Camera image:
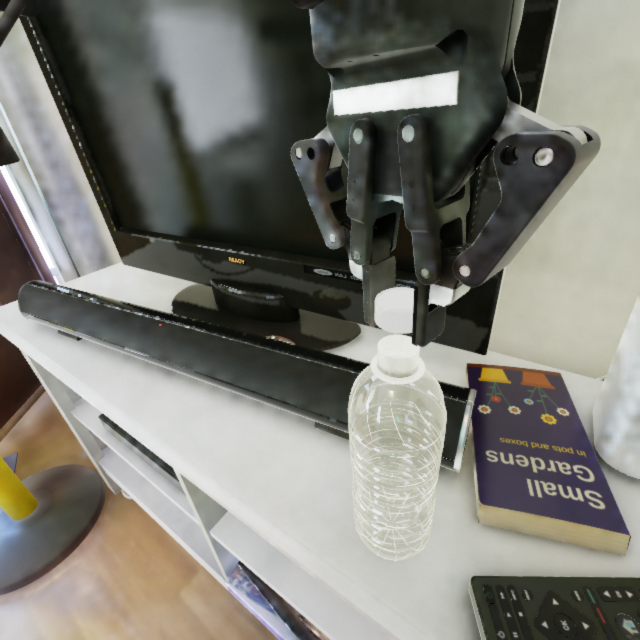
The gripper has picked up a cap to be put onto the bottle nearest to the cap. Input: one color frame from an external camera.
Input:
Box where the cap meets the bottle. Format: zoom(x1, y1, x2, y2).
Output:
zoom(350, 260, 450, 360)
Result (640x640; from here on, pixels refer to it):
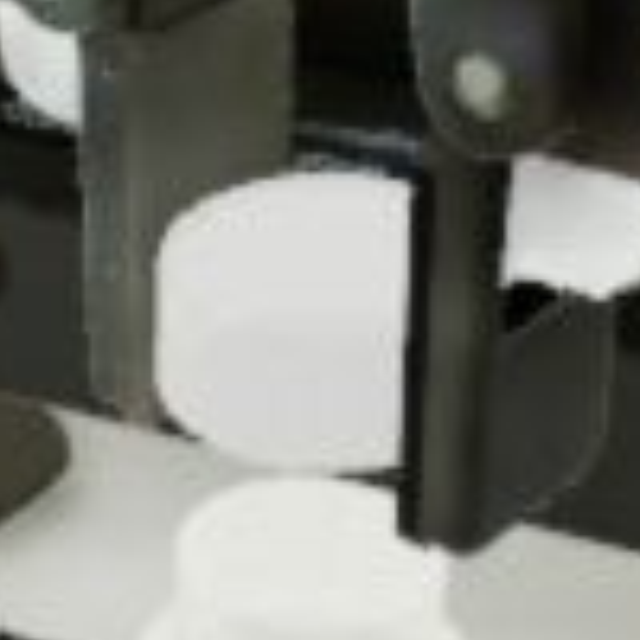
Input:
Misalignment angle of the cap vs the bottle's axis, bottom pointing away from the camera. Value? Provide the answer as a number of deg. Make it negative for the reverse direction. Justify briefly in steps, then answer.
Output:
If it were straight, the cap would be seen about 59° from end-on
It's seen about 58° from end-on
Its back end leans 59 - 58 = 1° closer to the camera, so its bottom points farther from the camera
Final answer: 1
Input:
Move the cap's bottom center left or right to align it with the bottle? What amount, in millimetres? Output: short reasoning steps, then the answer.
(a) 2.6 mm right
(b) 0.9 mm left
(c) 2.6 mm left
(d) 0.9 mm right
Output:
Bottom at (325, 380), bottle at (308, 548)
Gap along the axis ≈ 16.7 mm
Pushed straight on, it lands at (319, 536)
Its miss has a component of 9.9 px right
Scale that way ≈ 11.25 px/mm
Offset = 9.9 / 11.25 = 0.9 mm
Final answer: b
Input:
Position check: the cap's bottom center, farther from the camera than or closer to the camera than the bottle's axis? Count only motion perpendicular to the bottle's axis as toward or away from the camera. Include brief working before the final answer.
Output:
Bottom at (325, 380), bottle at (308, 548)
Gap along the axis ≈ 16.7 mm
Pushed straight on, it lands at (319, 536)
Its miss has a component of 13.0 px farther from the camera
Scale that way ≈ 6.33 px/mm
Offset = 13.0 / 6.33 = 2.1 mm
Final answer: Farther
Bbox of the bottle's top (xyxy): [175, 476, 445, 629]
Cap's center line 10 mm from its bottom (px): (328, 280)
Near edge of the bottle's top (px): (305, 629)
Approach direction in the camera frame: [0.08, 0.85, 0.51]
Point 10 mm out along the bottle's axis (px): (312, 456)
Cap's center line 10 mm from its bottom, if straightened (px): (329, 280)
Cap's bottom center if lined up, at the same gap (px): (314, 392)
